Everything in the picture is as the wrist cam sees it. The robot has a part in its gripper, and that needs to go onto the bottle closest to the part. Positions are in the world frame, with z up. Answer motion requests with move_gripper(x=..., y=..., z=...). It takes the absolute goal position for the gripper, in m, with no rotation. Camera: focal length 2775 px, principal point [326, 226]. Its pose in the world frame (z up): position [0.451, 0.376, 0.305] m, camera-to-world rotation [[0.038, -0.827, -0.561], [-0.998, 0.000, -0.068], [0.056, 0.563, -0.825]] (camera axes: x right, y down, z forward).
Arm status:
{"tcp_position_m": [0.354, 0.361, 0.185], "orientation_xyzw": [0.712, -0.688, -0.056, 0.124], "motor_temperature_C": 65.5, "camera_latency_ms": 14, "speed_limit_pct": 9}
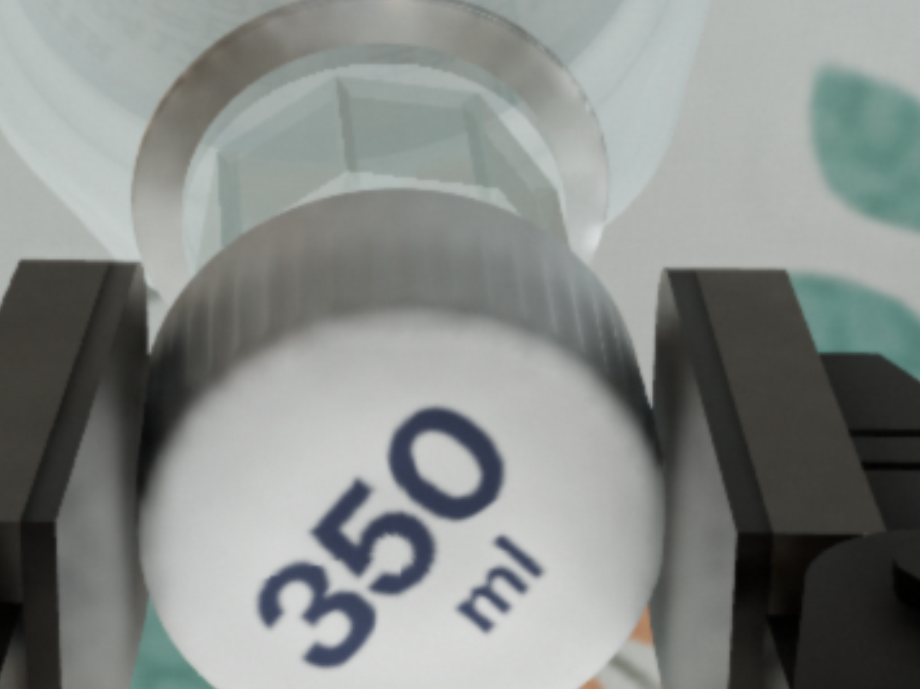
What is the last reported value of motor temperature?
65.5 C
